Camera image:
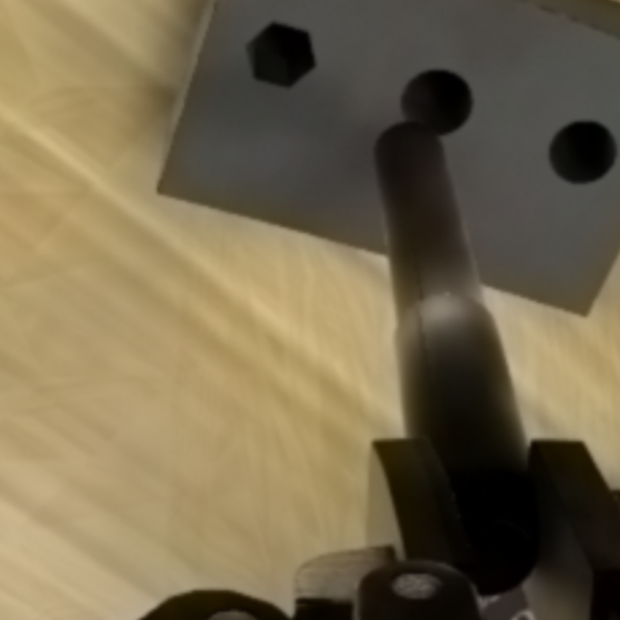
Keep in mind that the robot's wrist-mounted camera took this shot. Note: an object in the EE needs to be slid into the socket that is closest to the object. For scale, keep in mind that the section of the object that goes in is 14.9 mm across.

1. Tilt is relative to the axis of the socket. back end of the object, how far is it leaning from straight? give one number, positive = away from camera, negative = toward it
-2°

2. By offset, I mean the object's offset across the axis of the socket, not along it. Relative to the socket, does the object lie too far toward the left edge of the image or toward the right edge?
It lies too far toward the left edge.

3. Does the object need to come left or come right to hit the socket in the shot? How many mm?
Right, 9.0 mm

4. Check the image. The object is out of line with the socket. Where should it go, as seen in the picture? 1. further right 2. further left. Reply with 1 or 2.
1
